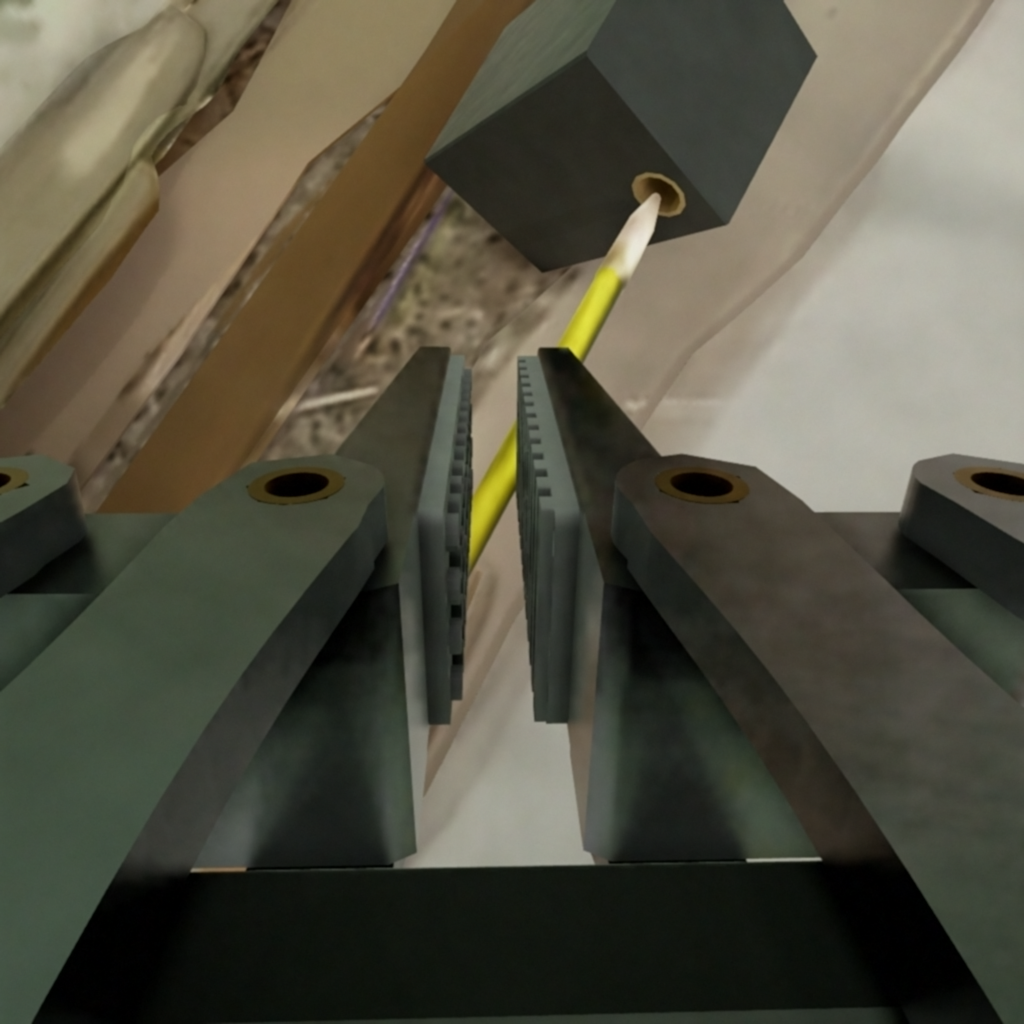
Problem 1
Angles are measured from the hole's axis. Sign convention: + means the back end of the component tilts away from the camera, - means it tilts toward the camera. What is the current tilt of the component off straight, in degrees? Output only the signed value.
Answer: -14
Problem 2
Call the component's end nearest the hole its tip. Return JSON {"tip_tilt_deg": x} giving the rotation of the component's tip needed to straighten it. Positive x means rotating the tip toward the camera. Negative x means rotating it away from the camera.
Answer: {"tip_tilt_deg": 14}
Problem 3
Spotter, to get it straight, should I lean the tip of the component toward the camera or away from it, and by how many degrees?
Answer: Toward the camera, 14°
